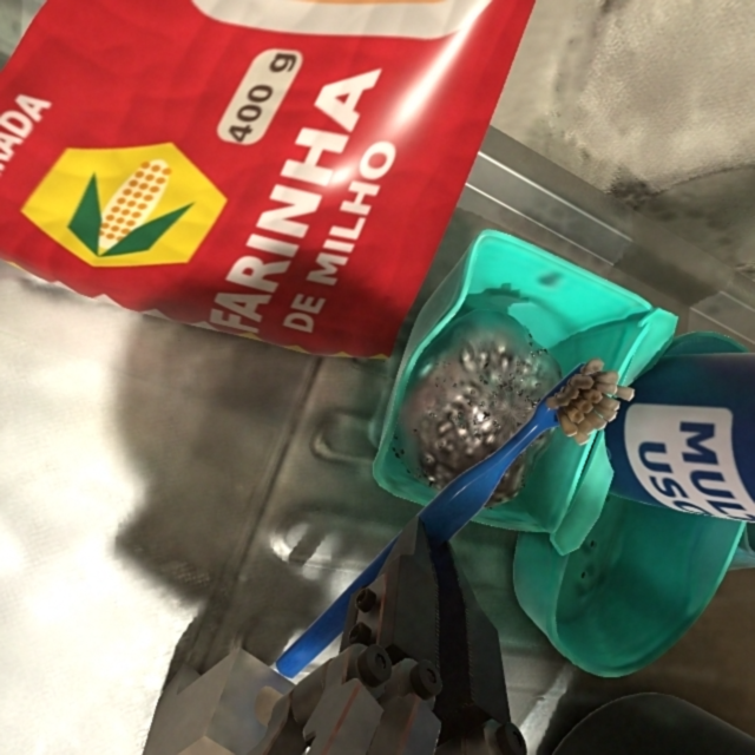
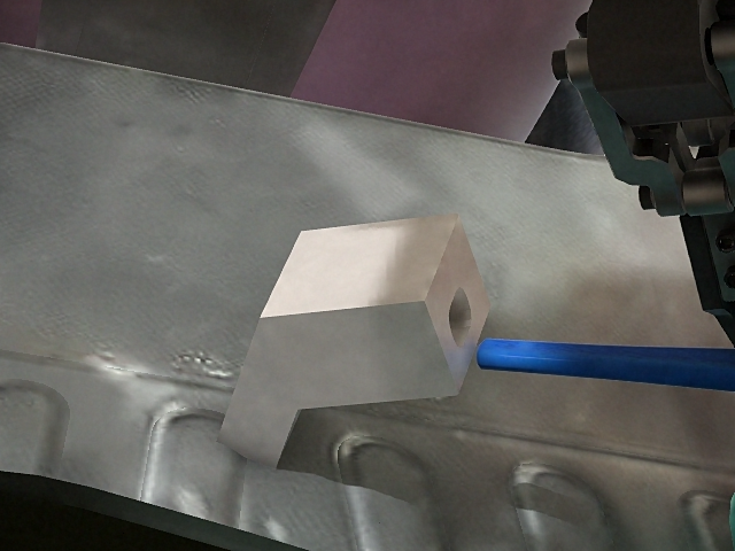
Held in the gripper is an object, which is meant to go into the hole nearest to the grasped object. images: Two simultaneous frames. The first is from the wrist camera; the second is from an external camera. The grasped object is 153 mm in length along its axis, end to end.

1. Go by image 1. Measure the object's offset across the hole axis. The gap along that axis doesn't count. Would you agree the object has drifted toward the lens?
No

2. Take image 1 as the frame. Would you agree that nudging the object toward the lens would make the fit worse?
No

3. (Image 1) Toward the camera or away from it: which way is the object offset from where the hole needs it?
Away

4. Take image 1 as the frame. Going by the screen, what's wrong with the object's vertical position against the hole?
It's high

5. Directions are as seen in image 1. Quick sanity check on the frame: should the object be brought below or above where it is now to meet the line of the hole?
Below

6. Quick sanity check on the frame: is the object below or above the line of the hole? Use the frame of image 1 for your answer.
Above

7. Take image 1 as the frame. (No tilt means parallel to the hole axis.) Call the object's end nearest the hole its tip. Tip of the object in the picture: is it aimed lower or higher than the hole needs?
lower

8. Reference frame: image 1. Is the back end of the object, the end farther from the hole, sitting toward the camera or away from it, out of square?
Away from it
